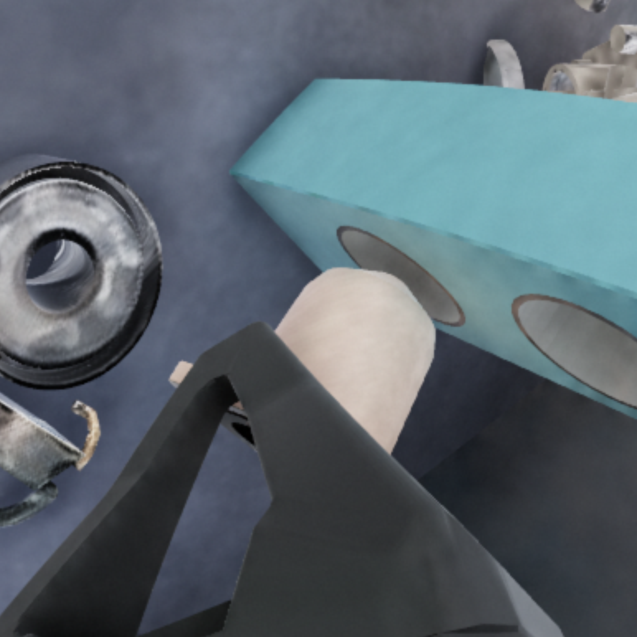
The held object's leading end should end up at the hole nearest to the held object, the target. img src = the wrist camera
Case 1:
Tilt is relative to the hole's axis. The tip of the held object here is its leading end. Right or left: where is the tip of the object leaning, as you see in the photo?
left

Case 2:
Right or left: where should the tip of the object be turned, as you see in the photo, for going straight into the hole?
right

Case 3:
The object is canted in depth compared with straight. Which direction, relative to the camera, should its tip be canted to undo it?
Toward the camera

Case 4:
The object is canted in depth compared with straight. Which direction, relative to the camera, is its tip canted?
Away from the camera

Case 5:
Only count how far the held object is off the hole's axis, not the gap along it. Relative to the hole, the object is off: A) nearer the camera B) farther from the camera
A
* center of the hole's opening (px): (399, 278)
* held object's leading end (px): (390, 285)
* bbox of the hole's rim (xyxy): [341, 230, 459, 322]
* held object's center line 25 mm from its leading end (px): (335, 383)
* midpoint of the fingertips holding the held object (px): (309, 424)
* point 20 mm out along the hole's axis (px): (347, 348)
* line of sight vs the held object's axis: 63°
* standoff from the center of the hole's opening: 4.2 mm
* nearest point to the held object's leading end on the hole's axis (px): (388, 292)
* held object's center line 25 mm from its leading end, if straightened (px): (321, 379)
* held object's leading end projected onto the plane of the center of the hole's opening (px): (401, 270)
